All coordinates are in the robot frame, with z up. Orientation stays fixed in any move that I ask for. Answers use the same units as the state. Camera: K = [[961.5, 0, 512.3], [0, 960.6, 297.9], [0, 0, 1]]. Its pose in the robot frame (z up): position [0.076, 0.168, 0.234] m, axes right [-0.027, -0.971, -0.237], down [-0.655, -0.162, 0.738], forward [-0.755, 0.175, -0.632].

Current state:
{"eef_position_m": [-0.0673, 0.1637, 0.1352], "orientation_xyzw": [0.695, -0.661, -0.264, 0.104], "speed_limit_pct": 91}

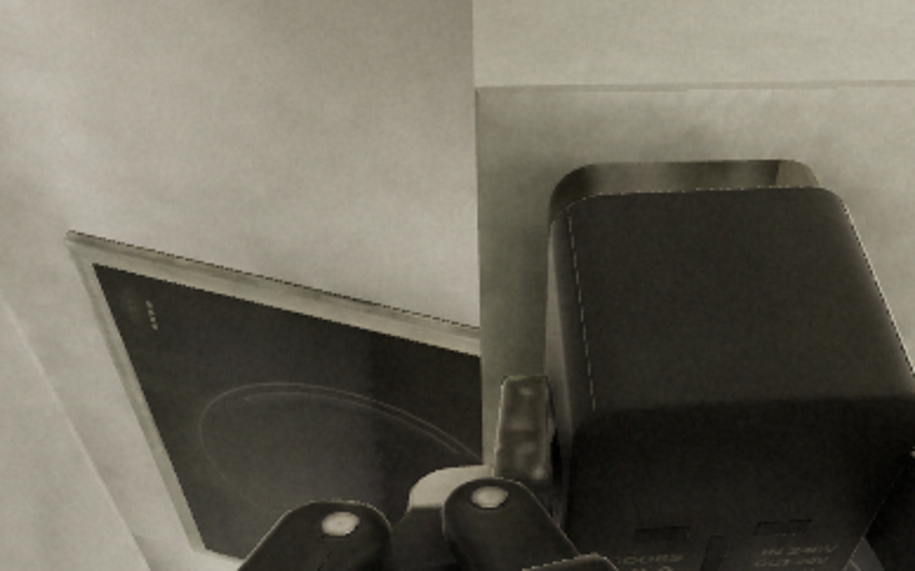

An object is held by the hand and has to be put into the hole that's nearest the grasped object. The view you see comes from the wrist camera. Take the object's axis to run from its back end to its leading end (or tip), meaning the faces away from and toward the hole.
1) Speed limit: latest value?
91%
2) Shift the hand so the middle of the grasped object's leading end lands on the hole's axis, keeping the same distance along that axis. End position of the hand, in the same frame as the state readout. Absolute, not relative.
[-0.0752, 0.1619, 0.1362]
